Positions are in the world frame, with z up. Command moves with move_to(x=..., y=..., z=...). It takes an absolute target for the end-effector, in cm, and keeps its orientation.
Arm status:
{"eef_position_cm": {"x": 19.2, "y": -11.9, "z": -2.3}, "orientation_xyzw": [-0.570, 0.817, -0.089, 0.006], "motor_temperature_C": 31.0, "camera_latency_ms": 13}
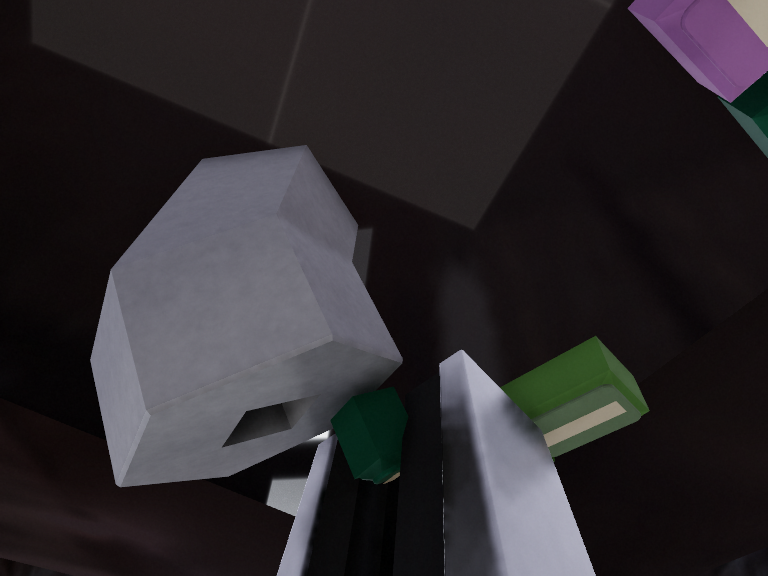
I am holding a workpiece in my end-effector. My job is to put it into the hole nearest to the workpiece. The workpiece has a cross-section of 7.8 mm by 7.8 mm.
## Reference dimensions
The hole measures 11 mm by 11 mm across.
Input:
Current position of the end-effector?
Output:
{"x": 19.2, "y": -11.9, "z": -2.3}
